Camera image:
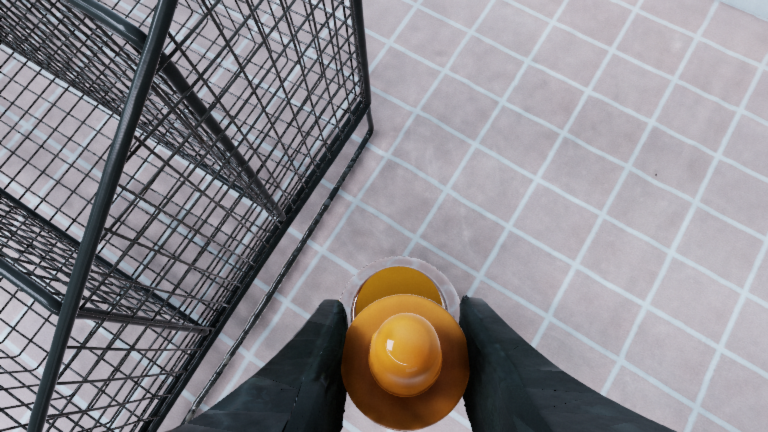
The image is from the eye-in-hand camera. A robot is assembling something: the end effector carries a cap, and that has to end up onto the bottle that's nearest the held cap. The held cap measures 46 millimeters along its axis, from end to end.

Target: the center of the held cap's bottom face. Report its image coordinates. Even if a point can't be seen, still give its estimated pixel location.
(403, 365)
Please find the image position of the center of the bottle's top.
(398, 309)
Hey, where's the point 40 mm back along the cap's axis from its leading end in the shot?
(405, 347)
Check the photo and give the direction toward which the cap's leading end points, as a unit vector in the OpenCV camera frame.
[0.03, 0.39, 0.92]
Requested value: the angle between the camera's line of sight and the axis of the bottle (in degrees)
4°
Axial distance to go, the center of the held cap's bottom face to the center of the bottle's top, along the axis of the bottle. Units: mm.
Unclear when looking along the axis: about 0 to 14 mm. A look from the side would settle it.
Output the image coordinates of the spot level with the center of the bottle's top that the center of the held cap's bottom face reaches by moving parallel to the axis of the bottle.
(403, 364)
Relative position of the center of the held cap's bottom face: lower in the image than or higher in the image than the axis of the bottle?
lower
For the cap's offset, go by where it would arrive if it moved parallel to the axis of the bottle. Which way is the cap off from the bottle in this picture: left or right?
right
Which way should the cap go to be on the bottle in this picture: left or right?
left
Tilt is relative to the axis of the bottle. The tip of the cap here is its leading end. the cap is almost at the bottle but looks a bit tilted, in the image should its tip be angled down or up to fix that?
its tip should be angled up.
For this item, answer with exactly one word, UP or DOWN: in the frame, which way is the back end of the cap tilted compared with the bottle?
UP
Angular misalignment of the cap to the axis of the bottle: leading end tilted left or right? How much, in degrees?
0°
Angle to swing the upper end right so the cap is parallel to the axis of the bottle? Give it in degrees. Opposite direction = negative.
0
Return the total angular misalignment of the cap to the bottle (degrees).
8°
